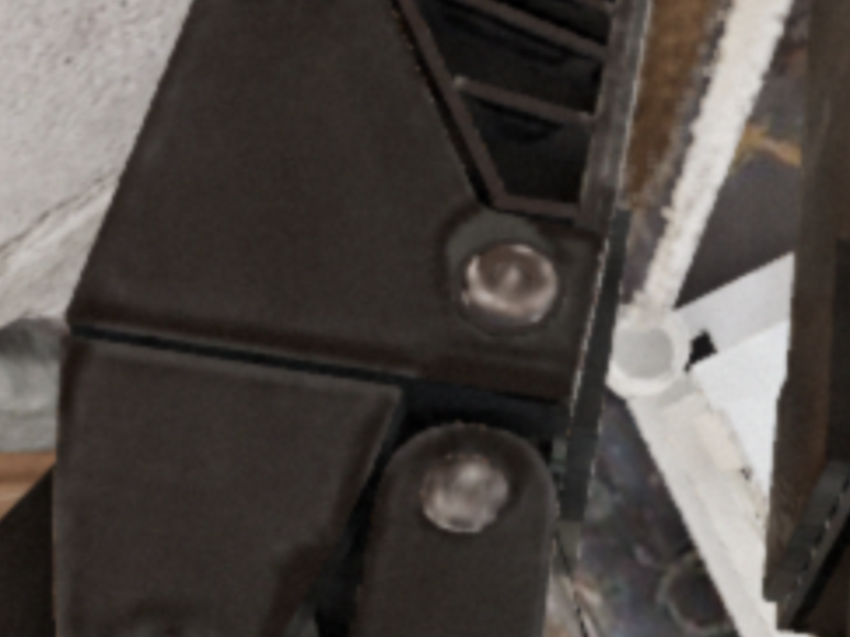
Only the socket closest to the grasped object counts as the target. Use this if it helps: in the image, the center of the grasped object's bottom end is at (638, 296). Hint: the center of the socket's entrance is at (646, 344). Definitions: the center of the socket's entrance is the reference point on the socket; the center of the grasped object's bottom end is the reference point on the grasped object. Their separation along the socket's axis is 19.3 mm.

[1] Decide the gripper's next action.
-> Tilt the grasped object's upper end 2° down in the image, pivoting on its lower end. Move the grasped object 2 mm right and 9 mm down in the image. Then slide it straight in.

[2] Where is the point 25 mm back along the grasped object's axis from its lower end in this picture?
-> (642, 276)

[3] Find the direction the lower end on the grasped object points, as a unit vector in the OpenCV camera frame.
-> [-0.02, 0.19, 0.98]

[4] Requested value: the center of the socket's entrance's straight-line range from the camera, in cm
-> 33.4 cm

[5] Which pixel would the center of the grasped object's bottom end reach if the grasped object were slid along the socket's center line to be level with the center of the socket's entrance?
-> (635, 306)
